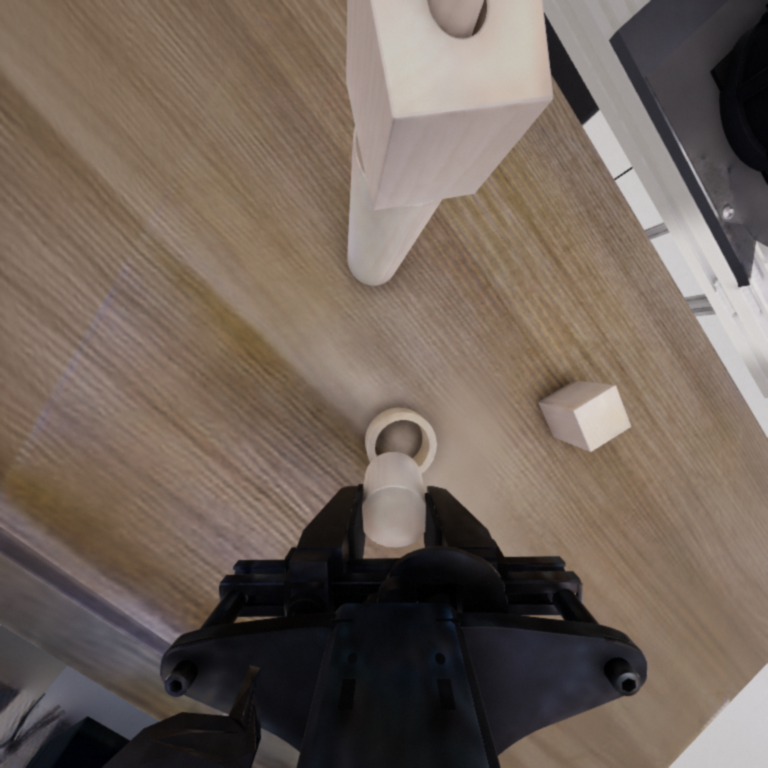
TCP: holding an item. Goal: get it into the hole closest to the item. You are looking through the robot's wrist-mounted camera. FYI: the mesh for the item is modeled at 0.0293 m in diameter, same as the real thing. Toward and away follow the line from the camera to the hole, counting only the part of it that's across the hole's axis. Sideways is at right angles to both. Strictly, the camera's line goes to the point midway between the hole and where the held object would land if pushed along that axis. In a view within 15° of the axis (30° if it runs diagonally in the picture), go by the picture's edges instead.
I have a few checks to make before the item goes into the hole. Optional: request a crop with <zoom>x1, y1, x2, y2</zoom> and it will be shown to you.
<zoom>280, 390, 440, 550</zoom>
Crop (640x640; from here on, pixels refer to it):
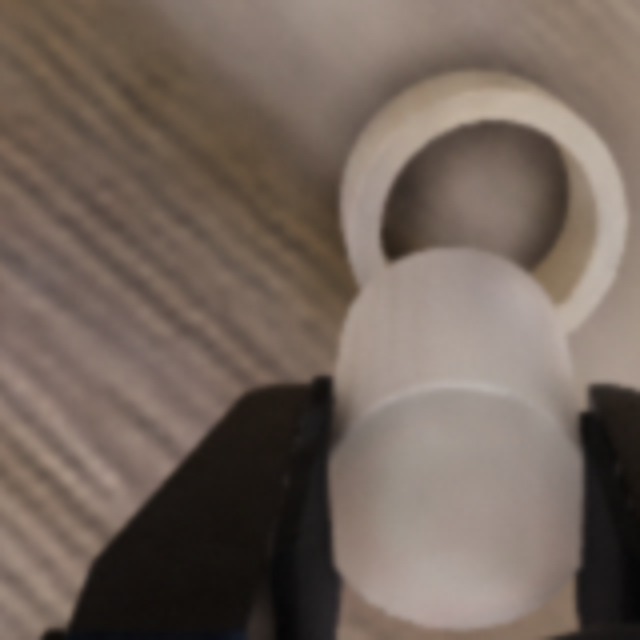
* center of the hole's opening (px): (491, 229)
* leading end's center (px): (453, 350)
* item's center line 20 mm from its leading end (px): (455, 446)
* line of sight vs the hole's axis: 23°
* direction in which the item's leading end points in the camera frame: [0.02, -0.20, 0.98]
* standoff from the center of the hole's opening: 17.6 mm
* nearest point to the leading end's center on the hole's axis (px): (520, 275)
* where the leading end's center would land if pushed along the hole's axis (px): (430, 296)
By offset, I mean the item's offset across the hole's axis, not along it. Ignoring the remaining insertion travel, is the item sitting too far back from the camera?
Yes.
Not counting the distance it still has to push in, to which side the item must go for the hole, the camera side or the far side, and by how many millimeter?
To the camera side, 4.6 mm.
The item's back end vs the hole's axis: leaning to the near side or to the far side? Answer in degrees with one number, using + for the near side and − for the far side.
0
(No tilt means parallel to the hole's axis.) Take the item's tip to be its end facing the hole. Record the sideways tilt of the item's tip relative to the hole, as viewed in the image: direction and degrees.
Right, 11°
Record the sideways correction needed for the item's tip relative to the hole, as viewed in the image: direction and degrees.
Left, 11°
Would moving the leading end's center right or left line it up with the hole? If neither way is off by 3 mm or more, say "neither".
right
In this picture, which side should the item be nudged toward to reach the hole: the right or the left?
It should be nudged toward the right.
